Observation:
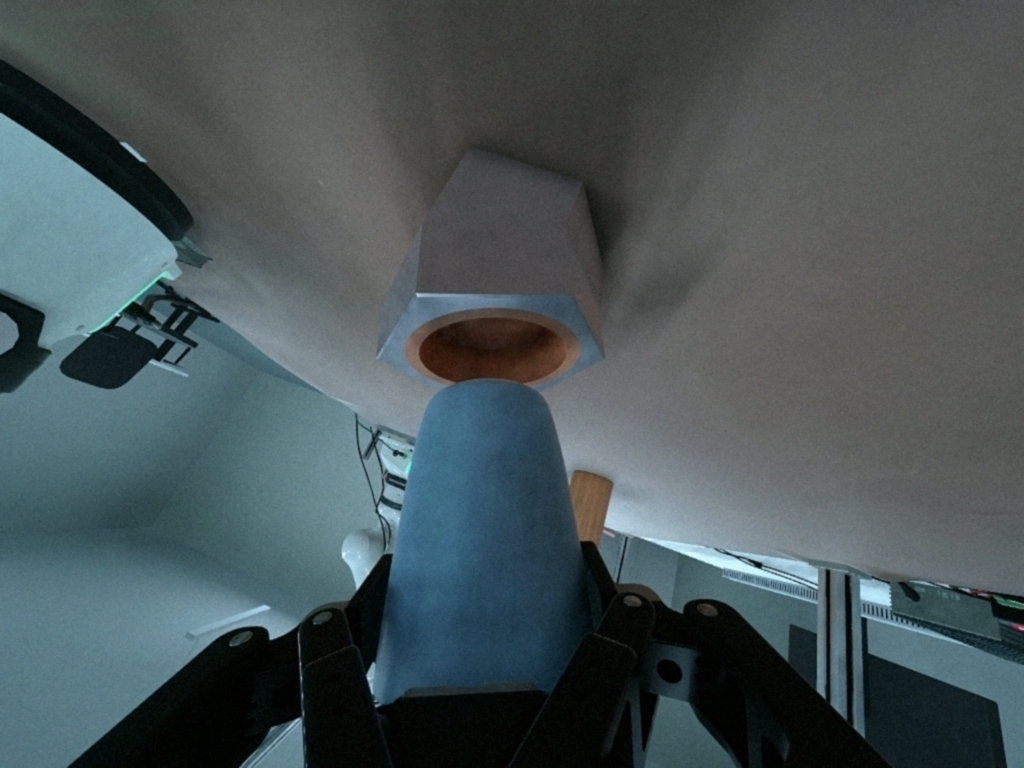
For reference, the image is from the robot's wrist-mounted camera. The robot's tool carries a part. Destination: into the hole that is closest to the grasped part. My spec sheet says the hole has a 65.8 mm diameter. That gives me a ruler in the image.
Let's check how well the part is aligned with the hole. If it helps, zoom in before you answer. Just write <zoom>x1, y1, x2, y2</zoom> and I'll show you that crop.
<zoom>280, 178, 870, 768</zoom>
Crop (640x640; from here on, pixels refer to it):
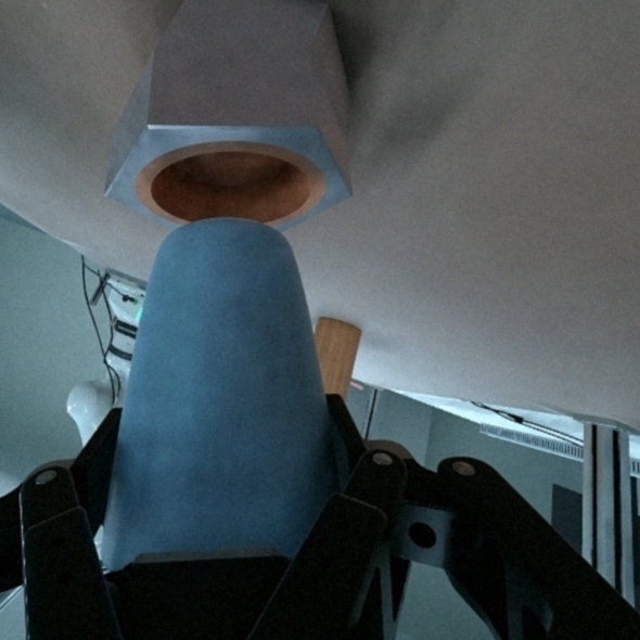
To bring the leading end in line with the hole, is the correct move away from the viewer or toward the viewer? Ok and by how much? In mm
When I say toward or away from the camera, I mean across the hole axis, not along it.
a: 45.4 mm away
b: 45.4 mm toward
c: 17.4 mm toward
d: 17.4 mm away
c
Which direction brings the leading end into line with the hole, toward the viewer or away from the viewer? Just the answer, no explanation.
Toward
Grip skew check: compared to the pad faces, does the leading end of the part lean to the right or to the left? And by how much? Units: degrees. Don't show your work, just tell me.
Right, 1°
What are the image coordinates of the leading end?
(225, 237)
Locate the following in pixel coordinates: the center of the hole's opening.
(232, 196)
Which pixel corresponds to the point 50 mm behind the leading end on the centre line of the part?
(226, 355)
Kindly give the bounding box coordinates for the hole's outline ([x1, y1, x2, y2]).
[151, 151, 311, 226]
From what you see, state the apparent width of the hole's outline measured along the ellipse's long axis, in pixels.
160 px
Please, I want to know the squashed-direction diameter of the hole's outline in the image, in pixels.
75 px
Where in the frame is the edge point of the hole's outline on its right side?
(309, 196)
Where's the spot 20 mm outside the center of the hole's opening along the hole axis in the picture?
(232, 241)
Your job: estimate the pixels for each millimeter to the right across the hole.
2.4
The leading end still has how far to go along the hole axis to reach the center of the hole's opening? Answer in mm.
11.5 mm
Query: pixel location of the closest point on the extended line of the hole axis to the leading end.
(232, 221)
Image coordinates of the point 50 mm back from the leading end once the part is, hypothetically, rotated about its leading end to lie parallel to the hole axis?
(226, 355)
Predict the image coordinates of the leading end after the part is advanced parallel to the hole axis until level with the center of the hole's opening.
(225, 213)
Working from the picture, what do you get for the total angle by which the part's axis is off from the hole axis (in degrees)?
0°
